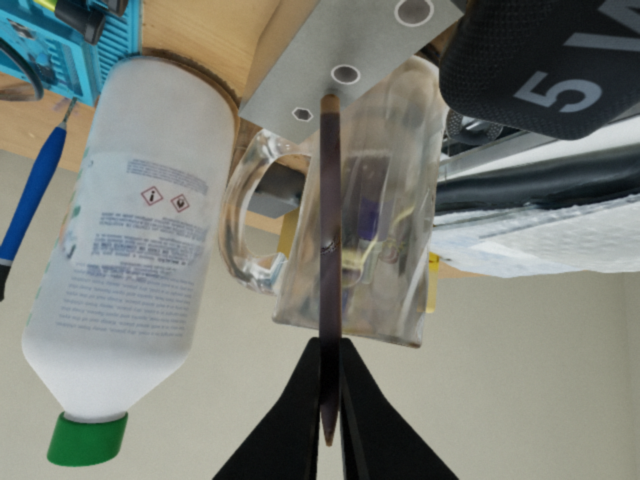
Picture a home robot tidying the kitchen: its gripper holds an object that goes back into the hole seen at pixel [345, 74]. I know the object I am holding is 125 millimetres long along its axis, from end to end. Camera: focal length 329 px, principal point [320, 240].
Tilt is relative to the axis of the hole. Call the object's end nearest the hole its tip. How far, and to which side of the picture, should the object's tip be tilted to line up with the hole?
9° to the right
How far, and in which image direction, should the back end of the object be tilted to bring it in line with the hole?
9° to the left
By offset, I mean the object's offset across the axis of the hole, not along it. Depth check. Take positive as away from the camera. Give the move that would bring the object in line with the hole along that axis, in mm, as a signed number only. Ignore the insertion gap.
-10.9
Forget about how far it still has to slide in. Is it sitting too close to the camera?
No
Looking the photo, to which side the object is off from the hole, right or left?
Left
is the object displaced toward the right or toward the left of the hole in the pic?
toward the left
